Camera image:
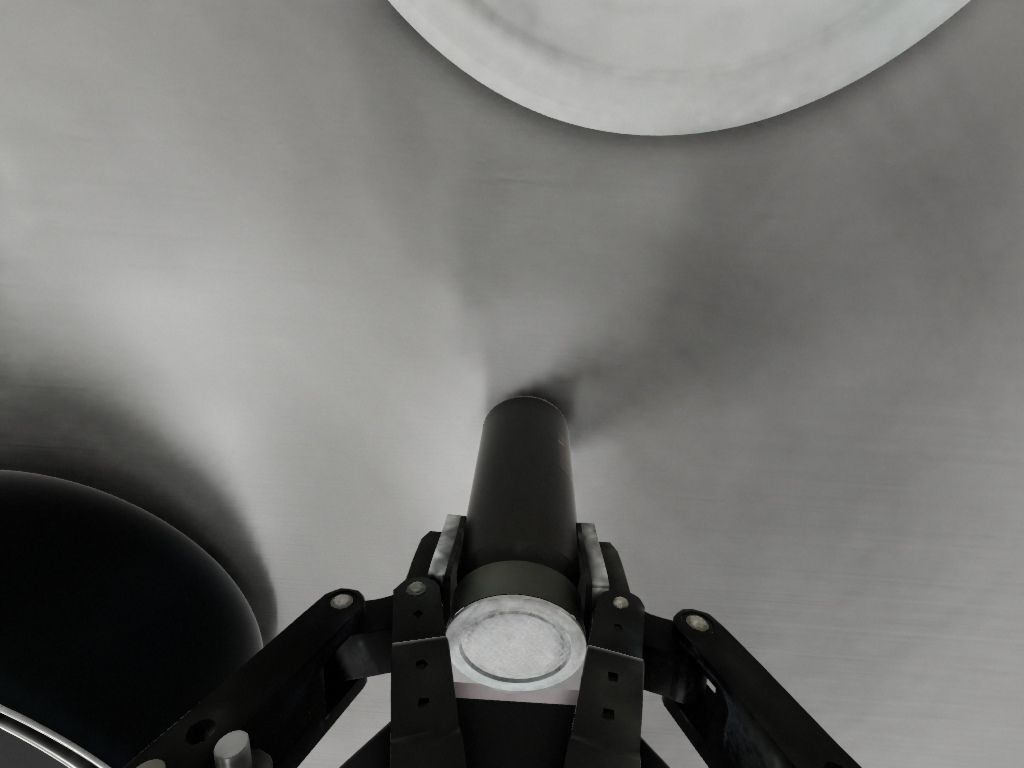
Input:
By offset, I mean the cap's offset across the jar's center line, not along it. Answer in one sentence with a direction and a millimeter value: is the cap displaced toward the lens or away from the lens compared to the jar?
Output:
It is displaced 3.5 mm away from the lens.
